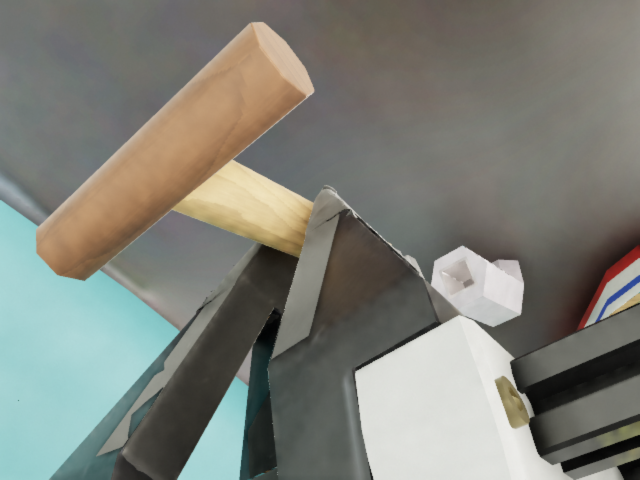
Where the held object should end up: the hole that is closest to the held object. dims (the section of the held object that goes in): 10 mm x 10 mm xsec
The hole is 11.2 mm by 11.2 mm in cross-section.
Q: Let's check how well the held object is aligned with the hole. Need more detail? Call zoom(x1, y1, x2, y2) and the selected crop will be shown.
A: zoom(350, 230, 480, 360)
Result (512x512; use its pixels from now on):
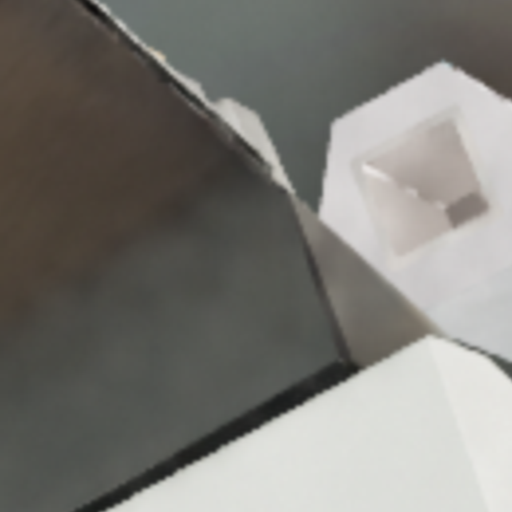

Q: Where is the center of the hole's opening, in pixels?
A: (424, 187)

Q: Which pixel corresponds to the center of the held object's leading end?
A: (249, 195)

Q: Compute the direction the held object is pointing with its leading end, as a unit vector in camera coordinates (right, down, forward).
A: [0.58, 0.26, 0.77]

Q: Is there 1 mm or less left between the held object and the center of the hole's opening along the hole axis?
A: No

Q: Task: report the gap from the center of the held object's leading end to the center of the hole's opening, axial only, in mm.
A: 34.8

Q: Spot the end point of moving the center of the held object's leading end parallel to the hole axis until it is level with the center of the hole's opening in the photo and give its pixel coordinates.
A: (426, 274)

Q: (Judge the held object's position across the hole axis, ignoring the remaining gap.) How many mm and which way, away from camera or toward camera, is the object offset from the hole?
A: 4.5 mm toward the camera.

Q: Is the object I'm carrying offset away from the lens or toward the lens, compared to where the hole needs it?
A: It's offset toward the lens.
